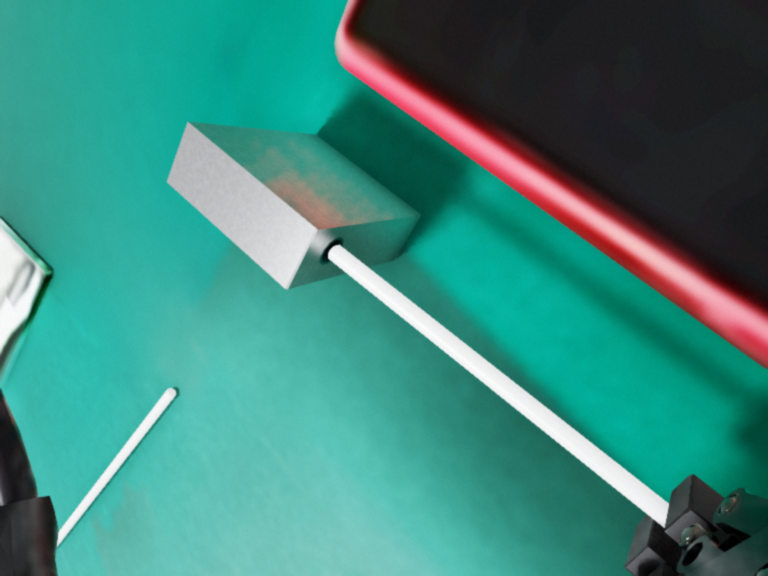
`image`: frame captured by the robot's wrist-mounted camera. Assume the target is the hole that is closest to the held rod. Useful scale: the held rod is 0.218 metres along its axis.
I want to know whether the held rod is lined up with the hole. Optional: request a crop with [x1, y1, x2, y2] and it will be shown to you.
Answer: [290, 200, 410, 320]
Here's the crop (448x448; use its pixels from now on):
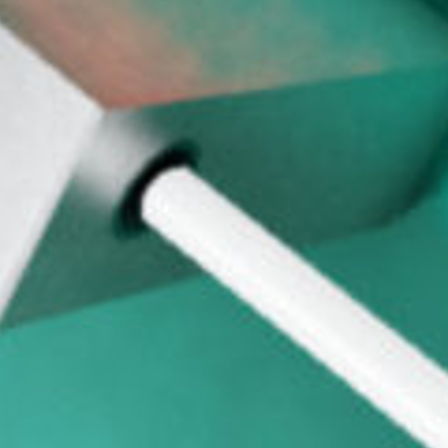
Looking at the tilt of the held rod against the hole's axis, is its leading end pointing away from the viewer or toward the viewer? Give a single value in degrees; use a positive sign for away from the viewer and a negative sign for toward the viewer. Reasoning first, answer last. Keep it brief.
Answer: If it were straight, the held rod would be seen about 66° from end-on
It's seen about 67° from end-on
Its tail end leans 67 - 66 = 1° away from the viewer, so its leading end points toward the viewer
=> -1
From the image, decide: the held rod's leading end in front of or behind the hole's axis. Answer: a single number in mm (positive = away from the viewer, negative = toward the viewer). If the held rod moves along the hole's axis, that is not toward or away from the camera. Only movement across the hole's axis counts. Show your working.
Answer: Leading end at x=159, y=189, hole at x=155, y=190
Gap along the axis ≈ 1.3 mm
Pushed straight in, it lands at x=146, y=178
Its miss has a component of 14.6 px toward the viewer
Scale that way ≈ 5.84 px/mm
Offset = 14.6 / 5.84 = 2.5 mm
=> -2.5
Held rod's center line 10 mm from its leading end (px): x=263, y=272
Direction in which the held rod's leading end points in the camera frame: [-0.75, -0.59, 0.29]
